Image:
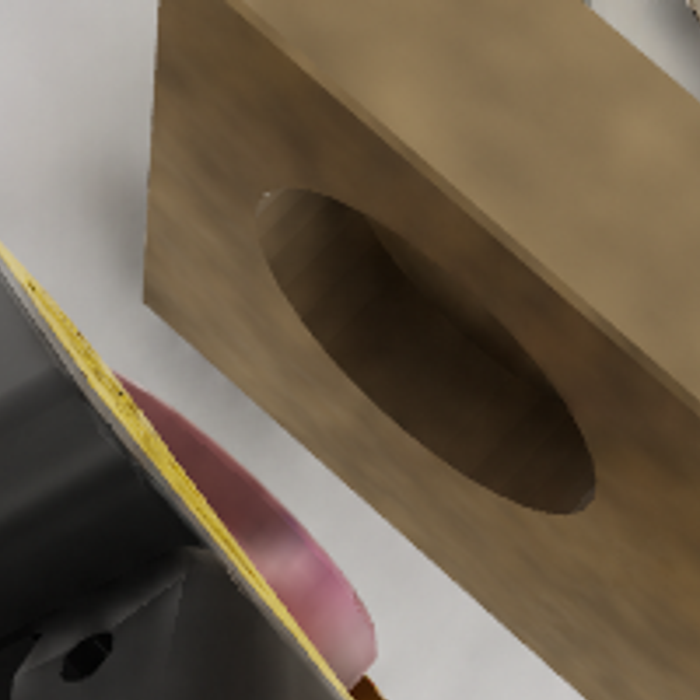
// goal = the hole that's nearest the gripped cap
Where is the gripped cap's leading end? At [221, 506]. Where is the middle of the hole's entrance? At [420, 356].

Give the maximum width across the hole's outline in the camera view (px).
448 px
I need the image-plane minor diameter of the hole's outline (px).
147 px
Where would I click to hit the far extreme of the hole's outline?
[373, 403]
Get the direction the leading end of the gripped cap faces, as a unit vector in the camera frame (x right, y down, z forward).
[0.66, -0.71, 0.23]
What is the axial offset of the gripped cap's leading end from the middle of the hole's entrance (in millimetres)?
21 mm
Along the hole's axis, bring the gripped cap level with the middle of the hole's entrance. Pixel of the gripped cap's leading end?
[406, 312]
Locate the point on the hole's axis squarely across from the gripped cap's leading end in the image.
[241, 545]
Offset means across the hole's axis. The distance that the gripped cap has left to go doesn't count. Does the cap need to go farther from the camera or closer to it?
Farther from the camera, by 5 mm.
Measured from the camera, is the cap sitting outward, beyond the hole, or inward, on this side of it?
Inward
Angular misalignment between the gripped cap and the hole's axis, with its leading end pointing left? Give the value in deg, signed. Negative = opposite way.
1
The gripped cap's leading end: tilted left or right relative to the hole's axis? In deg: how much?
Left, 1°
